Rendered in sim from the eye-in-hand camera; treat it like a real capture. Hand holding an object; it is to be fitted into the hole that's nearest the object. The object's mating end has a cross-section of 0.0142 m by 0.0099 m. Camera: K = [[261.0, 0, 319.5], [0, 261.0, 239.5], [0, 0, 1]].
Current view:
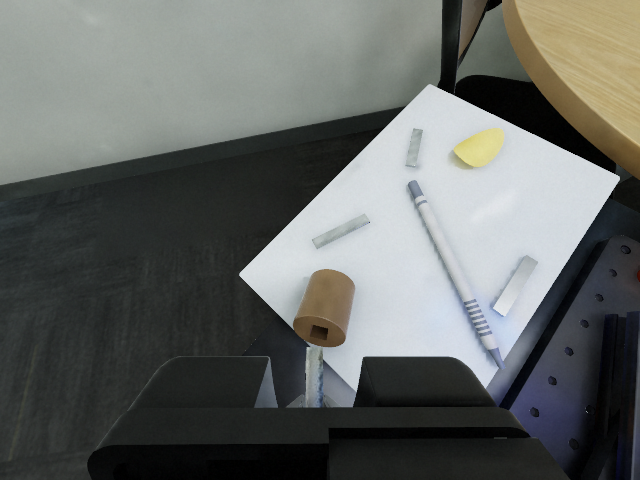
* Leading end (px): (314, 351)
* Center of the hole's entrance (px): (318, 332)
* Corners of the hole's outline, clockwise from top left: (310, 323), (328, 328), (326, 340), (309, 336)
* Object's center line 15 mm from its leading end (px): (313, 377)
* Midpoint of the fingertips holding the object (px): (312, 401)
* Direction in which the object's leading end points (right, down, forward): [-0.01, -0.70, 0.71]
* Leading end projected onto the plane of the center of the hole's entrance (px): (319, 330)

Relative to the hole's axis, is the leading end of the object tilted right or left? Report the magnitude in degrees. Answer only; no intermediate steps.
15 deg left

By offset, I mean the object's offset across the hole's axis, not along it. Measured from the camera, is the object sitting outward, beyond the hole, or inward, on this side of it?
Inward

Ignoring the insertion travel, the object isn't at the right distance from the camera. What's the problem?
It's too close to the camera.

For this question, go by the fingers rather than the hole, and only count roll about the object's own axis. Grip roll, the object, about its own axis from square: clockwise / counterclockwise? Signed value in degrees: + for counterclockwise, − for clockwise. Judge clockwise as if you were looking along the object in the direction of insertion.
-2
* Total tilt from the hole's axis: 15 deg
